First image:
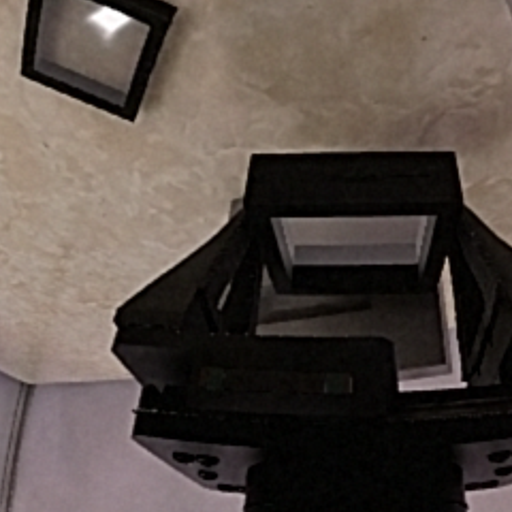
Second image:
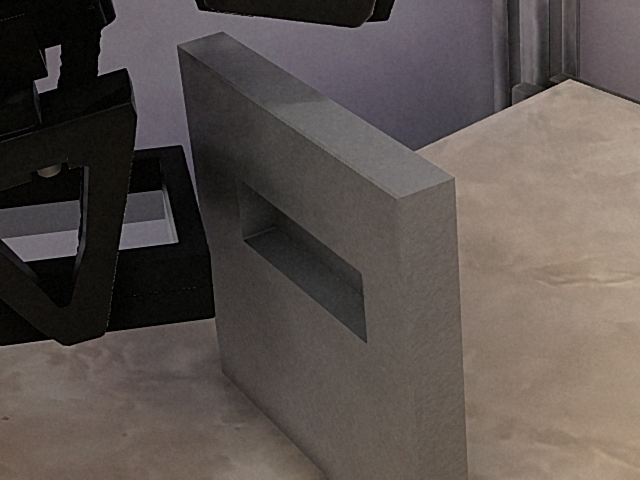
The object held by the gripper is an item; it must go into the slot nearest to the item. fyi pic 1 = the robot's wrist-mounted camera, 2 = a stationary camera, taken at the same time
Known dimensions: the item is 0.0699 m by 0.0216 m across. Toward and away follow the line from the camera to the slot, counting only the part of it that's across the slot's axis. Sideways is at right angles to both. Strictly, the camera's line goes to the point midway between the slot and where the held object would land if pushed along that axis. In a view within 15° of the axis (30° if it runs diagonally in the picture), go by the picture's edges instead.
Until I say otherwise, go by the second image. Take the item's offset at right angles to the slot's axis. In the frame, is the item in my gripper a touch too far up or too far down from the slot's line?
up
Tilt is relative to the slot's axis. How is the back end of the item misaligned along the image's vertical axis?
Tilted up
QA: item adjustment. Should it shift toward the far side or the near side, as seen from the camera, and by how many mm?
Near side, 28.0 mm
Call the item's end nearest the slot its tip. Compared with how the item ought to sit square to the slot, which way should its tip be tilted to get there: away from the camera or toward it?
Away from the camera
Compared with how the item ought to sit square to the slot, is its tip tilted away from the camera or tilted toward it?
Toward it
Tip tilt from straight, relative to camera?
16° toward the camera.
